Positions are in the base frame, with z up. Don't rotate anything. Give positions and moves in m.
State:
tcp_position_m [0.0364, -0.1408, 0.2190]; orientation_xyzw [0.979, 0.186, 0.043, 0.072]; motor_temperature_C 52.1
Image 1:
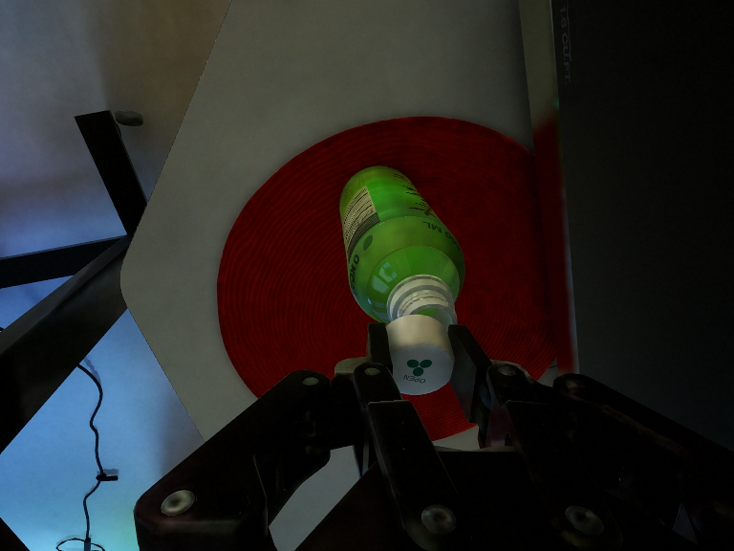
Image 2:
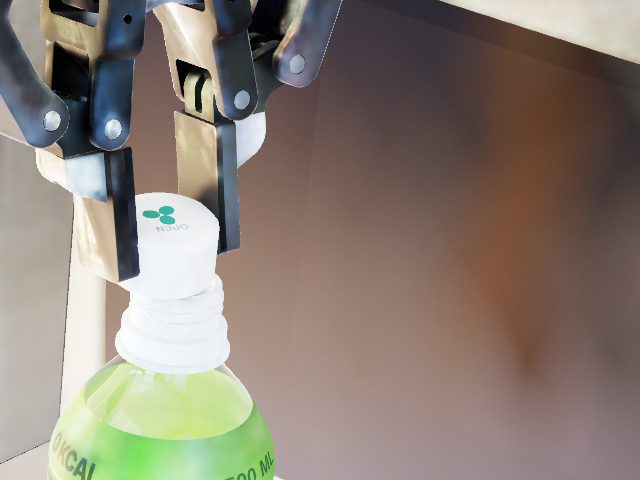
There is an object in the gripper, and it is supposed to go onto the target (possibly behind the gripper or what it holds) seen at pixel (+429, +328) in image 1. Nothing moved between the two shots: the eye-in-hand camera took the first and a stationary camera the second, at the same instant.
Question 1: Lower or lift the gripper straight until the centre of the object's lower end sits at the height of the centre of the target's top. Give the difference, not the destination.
[0.0000, 0.0000, -0.0055]
